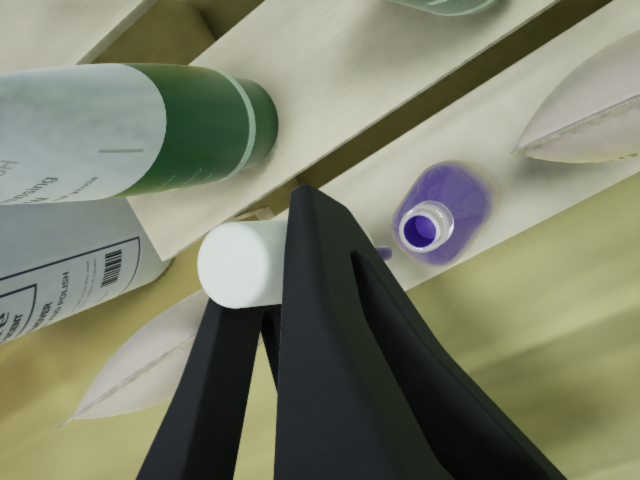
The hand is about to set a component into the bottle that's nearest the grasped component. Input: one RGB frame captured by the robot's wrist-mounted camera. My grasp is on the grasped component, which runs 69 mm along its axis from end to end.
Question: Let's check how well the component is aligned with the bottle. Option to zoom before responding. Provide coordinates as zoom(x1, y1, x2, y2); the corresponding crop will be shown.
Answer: zoom(360, 160, 460, 260)
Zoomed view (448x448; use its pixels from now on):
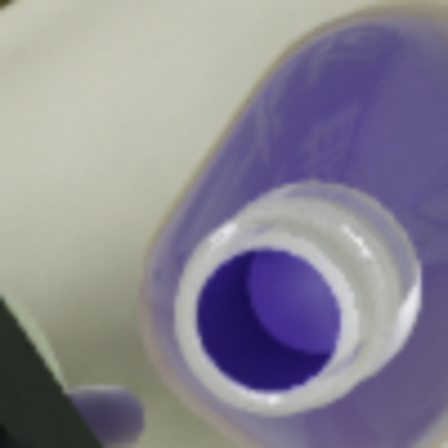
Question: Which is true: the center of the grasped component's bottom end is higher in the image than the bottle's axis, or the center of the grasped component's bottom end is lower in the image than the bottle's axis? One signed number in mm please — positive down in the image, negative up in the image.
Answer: 3
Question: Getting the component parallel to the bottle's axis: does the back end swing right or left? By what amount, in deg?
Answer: 5° right
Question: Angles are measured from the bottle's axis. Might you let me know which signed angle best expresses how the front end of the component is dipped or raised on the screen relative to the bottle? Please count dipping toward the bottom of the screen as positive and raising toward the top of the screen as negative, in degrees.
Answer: +10°
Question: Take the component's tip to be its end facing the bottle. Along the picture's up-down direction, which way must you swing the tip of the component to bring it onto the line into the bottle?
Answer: Upward
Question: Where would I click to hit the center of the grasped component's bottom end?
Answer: [121, 419]
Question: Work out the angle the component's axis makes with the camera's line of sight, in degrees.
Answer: 22
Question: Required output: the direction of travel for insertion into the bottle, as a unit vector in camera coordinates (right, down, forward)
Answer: [0.39, -0.20, 0.90]
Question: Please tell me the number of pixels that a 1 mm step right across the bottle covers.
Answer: 16.0
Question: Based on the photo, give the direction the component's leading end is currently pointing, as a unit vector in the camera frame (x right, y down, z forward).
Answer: [0.46, -0.01, 0.89]
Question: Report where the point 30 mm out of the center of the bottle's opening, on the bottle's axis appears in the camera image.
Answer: [122, 428]
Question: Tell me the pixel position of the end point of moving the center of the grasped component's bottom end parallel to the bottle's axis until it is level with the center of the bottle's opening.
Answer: [205, 358]
